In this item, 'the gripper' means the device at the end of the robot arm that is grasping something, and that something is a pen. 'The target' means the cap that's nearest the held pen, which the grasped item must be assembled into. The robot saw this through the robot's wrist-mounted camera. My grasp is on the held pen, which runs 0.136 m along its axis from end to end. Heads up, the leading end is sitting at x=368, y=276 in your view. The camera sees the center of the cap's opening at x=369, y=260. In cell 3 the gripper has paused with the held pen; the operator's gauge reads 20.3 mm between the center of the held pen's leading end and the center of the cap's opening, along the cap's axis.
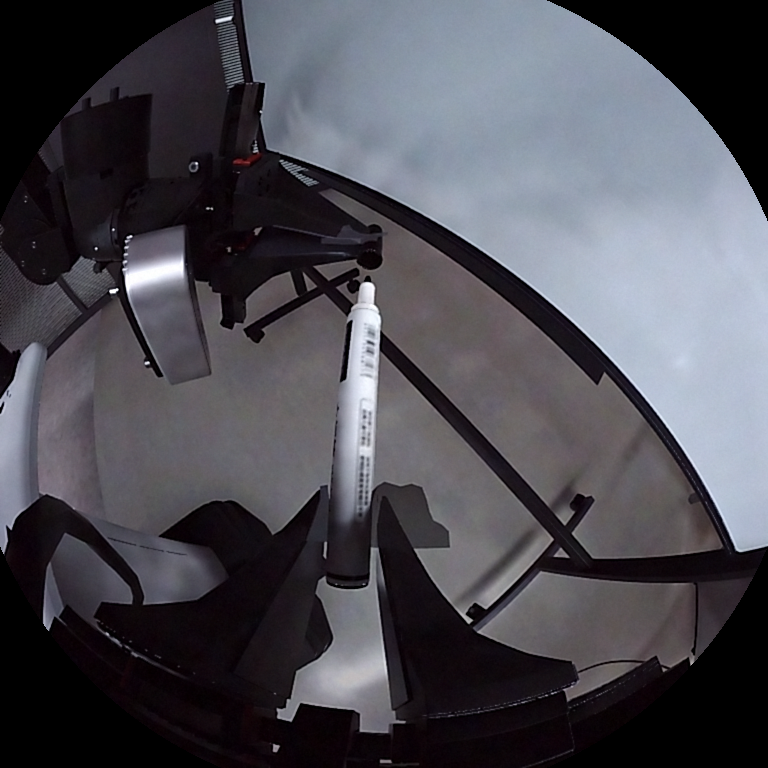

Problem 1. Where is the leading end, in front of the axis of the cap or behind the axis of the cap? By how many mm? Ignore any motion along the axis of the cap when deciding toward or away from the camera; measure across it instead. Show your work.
Leading end at x=368, y=276, cap at x=369, y=260
Gap along the axis ≈ 20.3 mm
Pushed straight in, it lands at x=370, y=255
Its miss has a component of 4.7 px toward the viewer
Scale that way ≈ 1.47 px/mm
Offset = 4.7 / 1.47 = 3.2 mm
=> 3.2 mm in front

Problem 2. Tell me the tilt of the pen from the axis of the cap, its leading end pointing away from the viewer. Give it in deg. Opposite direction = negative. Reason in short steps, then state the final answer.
If it were straight, the pen would be seen about 36° from end-on
It's seen about 46° from end-on
Its rear end leans 46 - 36 = 10° away from the viewer, so its leading end points toward the viewer
=> -10

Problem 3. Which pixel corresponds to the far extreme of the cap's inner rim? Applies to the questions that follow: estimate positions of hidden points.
x=368, y=268

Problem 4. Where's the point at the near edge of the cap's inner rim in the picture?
x=371, y=251

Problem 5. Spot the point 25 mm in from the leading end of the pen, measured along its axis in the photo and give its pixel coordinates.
x=364, y=315

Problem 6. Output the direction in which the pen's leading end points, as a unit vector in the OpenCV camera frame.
[0.04, -0.92, 0.39]

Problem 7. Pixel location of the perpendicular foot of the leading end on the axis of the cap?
x=367, y=280

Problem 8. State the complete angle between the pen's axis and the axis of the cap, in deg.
10
